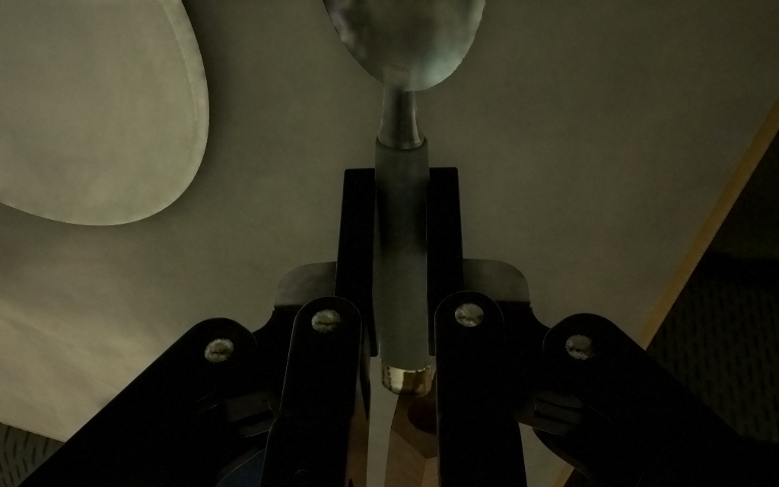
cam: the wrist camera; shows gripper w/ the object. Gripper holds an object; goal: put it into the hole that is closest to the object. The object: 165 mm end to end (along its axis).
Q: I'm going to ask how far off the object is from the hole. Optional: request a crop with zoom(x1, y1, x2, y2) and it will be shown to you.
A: zoom(310, 247, 550, 487)
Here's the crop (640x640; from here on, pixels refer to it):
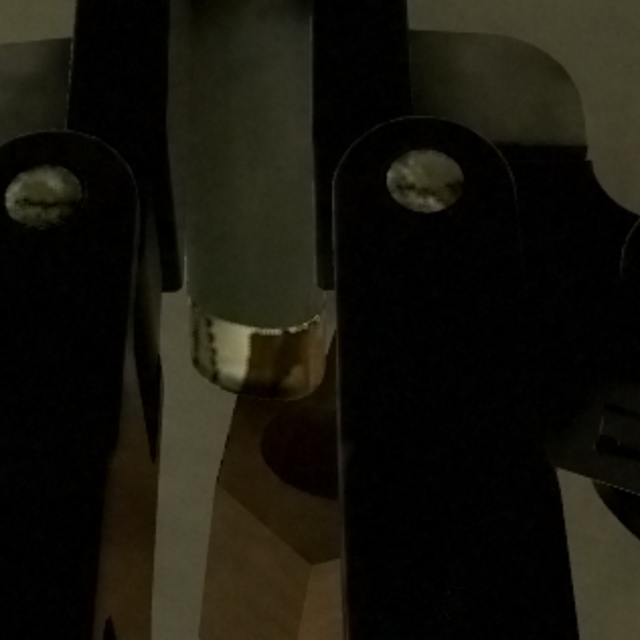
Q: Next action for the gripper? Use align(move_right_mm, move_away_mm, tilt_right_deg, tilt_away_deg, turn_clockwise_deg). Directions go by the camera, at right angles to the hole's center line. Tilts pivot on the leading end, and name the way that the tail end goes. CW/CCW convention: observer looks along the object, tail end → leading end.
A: align(10.4, -9.0, 4, 3, 0)
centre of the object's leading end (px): (257, 366)
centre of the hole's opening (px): (333, 454)
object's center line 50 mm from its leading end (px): (252, 101)
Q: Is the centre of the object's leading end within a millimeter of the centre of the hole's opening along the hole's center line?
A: yes
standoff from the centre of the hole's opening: 0.9 mm
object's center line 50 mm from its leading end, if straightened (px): (293, 87)
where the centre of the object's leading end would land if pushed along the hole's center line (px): (256, 371)
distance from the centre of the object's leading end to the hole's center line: 13.8 mm
